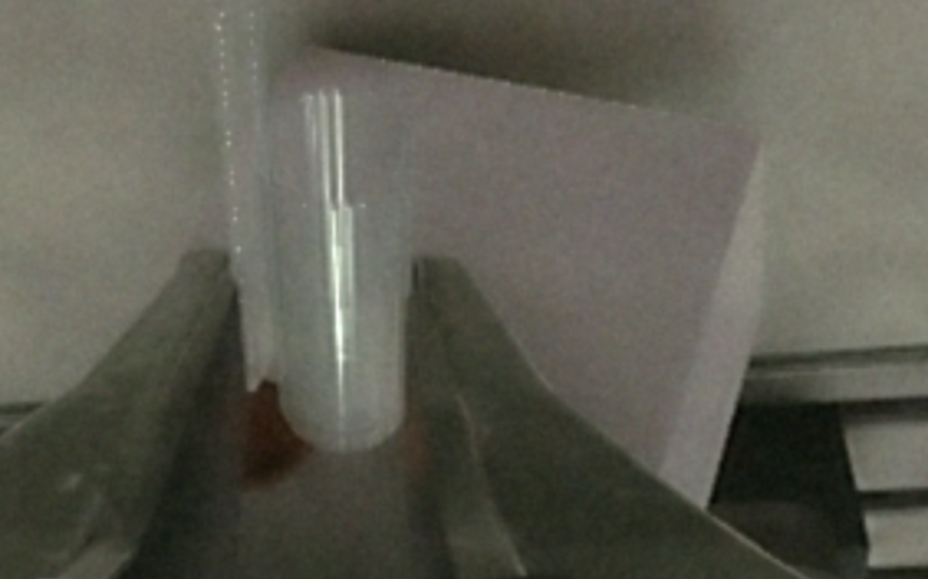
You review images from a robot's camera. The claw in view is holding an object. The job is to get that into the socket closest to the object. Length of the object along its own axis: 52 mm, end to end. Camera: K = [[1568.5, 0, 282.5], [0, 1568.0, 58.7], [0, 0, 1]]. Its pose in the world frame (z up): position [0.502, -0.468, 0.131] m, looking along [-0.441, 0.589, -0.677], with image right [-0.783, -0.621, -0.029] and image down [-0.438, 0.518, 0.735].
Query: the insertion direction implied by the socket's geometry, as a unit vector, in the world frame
[-0.77, 0.64, 0.00]
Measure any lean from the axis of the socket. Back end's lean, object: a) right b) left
a
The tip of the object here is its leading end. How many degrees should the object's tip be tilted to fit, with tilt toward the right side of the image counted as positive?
9°
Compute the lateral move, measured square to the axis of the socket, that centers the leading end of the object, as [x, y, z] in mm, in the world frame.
[7.3, 8.8, -3.4]
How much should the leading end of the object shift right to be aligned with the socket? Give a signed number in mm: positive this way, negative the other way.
-9.4
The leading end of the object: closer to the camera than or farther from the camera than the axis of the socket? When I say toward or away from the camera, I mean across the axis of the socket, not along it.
Closer
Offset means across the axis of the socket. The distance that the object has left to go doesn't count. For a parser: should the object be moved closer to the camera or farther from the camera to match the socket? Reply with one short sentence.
It should be moved farther from the camera.
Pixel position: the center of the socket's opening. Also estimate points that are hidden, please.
[233, 417]
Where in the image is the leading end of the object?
[327, 389]
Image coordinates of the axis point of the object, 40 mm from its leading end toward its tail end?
[315, 105]
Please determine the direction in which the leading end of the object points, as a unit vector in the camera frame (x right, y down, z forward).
[0.04, 0.68, 0.73]
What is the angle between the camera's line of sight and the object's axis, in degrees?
31°
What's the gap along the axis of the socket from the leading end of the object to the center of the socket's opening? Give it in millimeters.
9.2 mm
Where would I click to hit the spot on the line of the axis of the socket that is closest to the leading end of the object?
[210, 368]
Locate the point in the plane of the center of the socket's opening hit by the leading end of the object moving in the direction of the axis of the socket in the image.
[345, 438]
